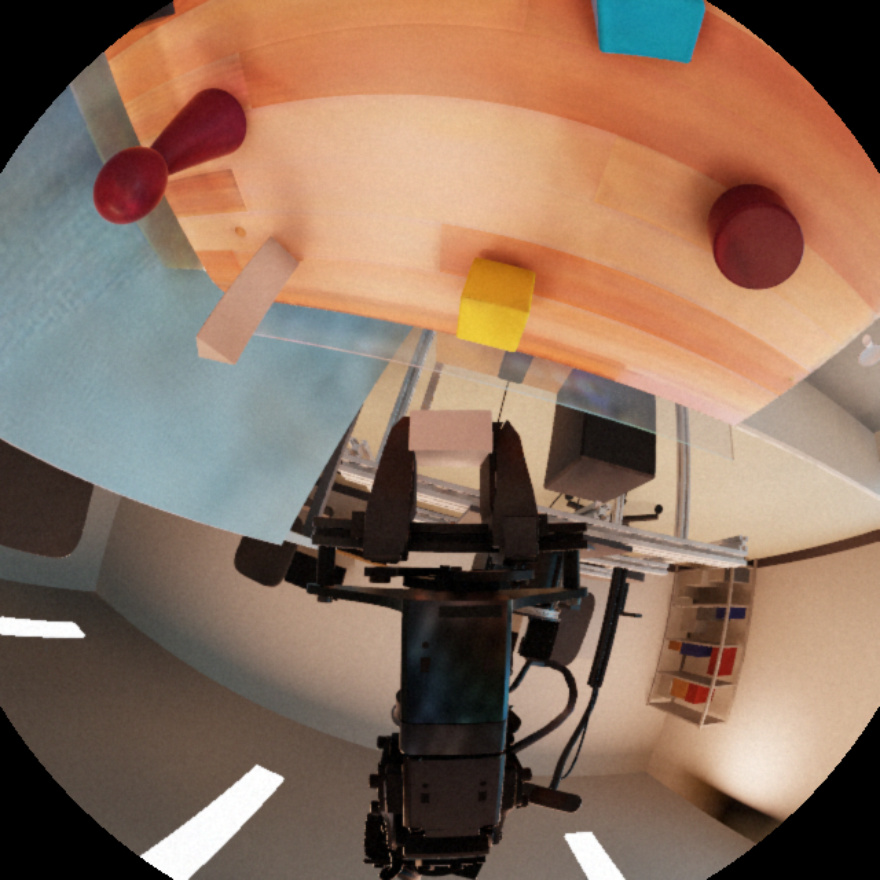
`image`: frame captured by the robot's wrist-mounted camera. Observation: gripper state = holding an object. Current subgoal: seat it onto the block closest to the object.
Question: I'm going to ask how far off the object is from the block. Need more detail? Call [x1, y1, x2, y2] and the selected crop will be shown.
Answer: [350, 300, 580, 530]
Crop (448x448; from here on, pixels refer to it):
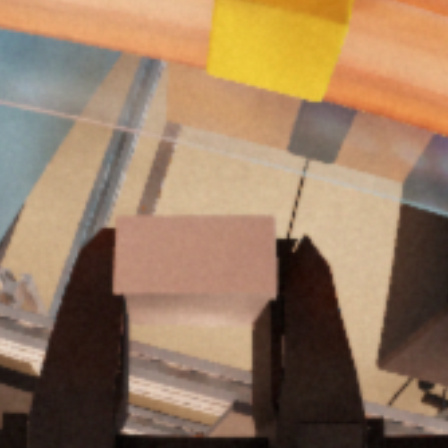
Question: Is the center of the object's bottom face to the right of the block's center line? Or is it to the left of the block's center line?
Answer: left
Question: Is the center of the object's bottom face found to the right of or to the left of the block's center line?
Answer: left
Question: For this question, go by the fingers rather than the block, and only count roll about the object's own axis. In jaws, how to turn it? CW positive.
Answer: +6°
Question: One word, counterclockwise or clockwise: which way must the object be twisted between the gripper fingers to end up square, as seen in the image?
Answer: clockwise
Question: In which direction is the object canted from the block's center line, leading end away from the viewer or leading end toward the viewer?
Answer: toward
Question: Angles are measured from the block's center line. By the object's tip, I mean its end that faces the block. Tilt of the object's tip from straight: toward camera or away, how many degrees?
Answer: Toward, 6°
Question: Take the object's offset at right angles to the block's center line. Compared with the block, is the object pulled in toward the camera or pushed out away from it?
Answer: Pushed out
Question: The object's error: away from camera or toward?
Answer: Away from the camera.
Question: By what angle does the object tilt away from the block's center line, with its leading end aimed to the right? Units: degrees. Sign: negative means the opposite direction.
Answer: -14
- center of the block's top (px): (271, 52)
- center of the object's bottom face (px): (198, 240)
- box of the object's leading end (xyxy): [116, 215, 275, 261]
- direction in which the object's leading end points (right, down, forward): [0.02, -0.96, 0.27]
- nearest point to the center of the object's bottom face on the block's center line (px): (223, 237)
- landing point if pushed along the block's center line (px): (249, 59)
